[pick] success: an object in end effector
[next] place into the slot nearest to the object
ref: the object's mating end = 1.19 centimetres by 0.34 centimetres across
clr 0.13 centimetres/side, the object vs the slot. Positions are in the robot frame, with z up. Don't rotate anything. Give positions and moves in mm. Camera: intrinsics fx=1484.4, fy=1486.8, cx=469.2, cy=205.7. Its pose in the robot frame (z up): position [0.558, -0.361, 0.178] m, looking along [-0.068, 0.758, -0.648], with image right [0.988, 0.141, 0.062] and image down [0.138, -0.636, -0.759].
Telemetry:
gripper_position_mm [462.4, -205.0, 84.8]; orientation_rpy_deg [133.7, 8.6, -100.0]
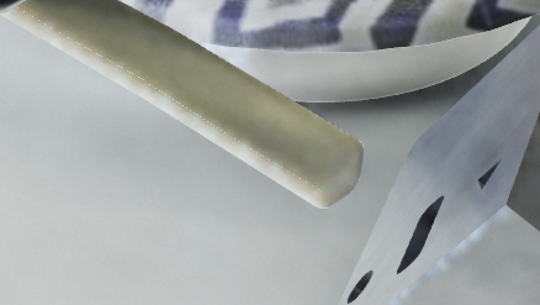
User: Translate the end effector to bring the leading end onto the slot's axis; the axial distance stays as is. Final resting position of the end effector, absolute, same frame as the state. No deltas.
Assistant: [461.3, -202.4, 82.8]
